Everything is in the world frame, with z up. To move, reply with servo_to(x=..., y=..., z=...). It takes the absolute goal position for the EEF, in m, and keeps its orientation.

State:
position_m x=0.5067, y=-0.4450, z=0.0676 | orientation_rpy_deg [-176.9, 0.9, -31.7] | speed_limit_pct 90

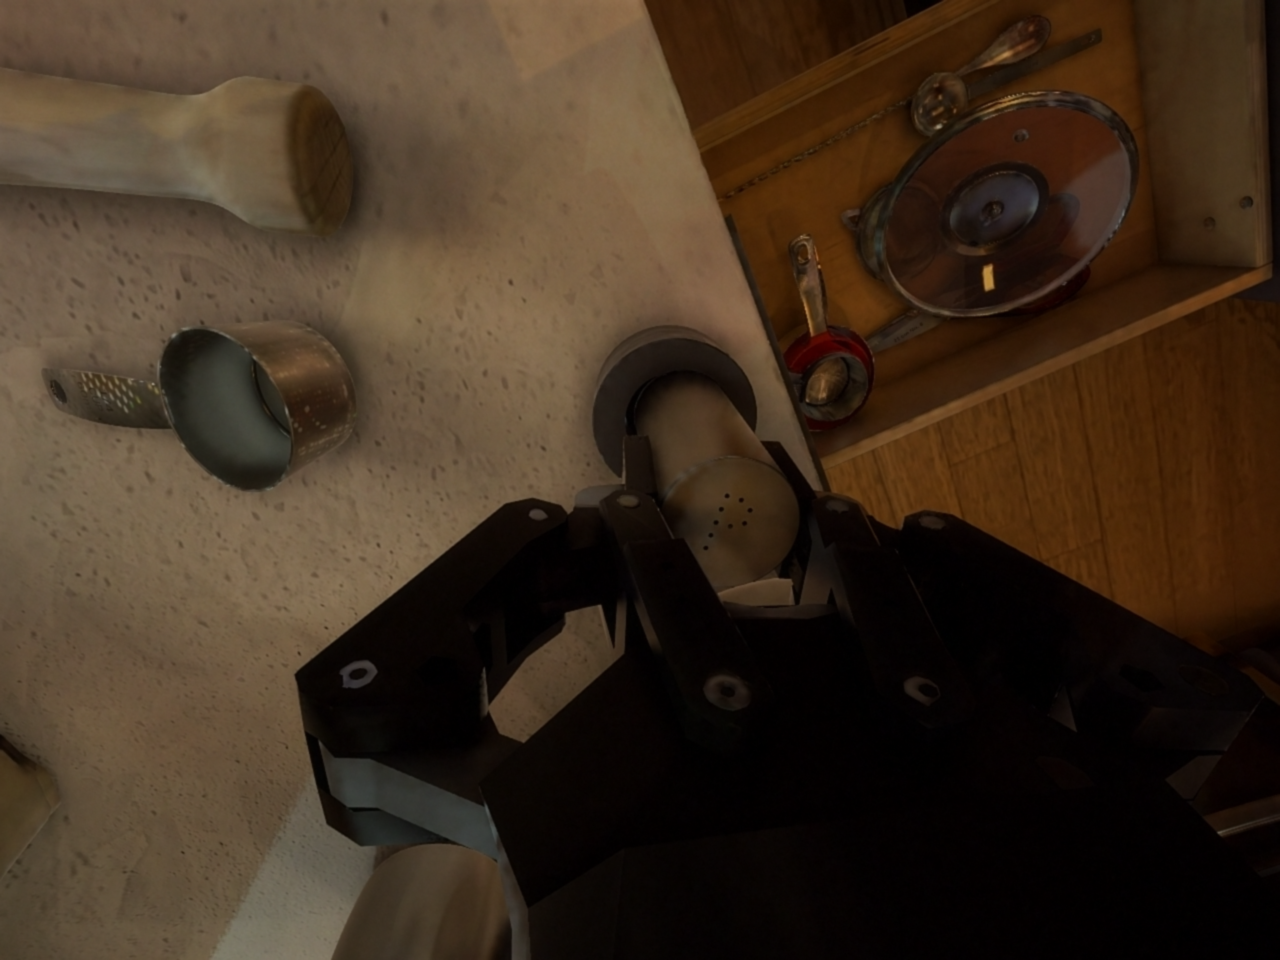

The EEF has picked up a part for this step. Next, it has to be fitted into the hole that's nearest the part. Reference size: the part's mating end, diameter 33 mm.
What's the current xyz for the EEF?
x=0.5067, y=-0.4450, z=0.0676

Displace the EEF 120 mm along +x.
servo_to(x=0.6267, y=-0.4450, z=0.0676)
